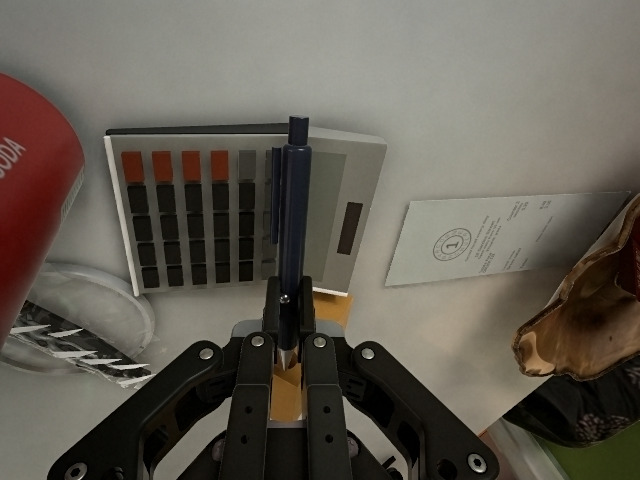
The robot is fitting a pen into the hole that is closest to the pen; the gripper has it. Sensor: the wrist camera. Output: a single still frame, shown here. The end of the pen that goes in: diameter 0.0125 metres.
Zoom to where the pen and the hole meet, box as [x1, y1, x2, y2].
[210, 310, 340, 440]
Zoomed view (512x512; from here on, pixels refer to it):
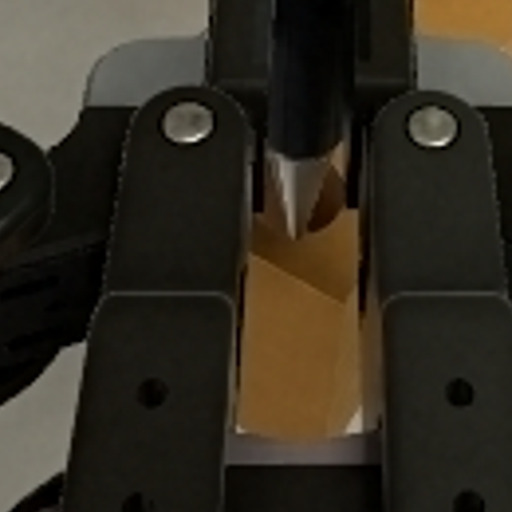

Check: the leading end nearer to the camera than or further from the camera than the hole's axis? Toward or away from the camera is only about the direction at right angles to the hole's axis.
Nearer

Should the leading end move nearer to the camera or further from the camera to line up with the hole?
Further

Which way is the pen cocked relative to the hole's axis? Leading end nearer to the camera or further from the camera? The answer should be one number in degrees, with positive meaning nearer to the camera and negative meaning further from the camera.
+11.4

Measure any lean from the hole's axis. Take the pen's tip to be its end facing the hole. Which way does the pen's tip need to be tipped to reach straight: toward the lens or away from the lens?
Away from the lens, by 11.4°.
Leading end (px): [296, 236]
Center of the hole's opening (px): [296, 192]
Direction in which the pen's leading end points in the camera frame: [-0.08, 0.89, 0.44]
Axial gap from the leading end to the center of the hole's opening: 1.0 mm
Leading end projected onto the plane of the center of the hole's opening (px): [295, 240]
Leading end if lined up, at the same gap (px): [297, 187]
